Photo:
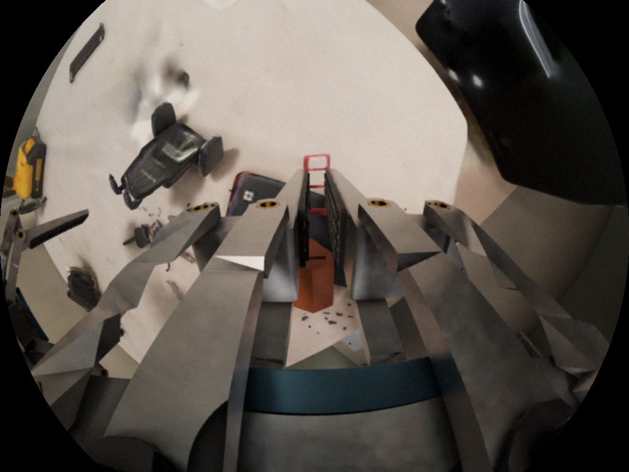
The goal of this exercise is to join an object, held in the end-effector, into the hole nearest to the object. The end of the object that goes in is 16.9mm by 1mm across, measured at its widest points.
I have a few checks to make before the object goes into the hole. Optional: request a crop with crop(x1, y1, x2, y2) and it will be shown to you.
crop(240, 120, 420, 300)
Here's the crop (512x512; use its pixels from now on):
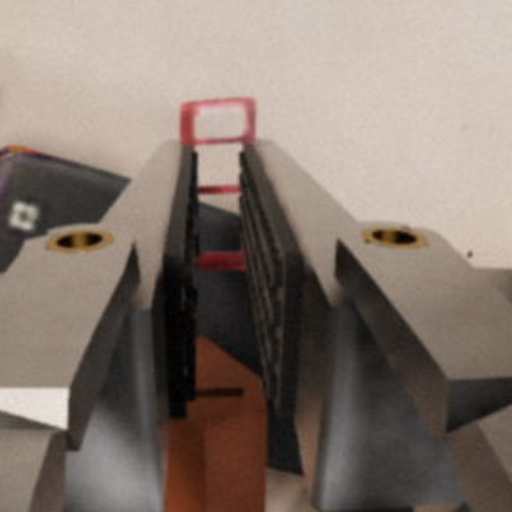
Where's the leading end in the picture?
(217, 270)
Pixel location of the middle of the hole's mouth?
(203, 393)
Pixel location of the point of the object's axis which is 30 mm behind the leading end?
(213, 141)
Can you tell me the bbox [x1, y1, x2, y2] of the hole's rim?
[162, 387, 244, 398]
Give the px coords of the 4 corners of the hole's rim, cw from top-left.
(163, 389), (243, 387), (244, 396), (162, 398)
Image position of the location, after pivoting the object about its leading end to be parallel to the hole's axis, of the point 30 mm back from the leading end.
(215, 139)
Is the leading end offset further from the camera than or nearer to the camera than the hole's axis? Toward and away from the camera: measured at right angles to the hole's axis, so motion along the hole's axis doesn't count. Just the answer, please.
nearer
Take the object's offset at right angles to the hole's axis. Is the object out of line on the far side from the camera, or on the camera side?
On the camera side, 6 mm.
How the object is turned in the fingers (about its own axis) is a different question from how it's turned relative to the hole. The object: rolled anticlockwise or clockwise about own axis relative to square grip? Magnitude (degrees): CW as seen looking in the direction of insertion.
clockwise, 4.1 degrees
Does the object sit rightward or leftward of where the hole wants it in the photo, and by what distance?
Rightward, 4 mm
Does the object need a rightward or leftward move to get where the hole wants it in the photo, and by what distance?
Leftward, 4 mm
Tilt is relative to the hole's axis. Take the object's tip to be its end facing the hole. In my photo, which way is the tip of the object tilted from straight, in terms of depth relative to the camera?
Away from the camera
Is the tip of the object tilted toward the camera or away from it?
away
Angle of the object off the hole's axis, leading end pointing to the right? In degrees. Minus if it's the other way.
0.8
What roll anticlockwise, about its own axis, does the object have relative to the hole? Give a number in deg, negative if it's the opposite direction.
-5.0
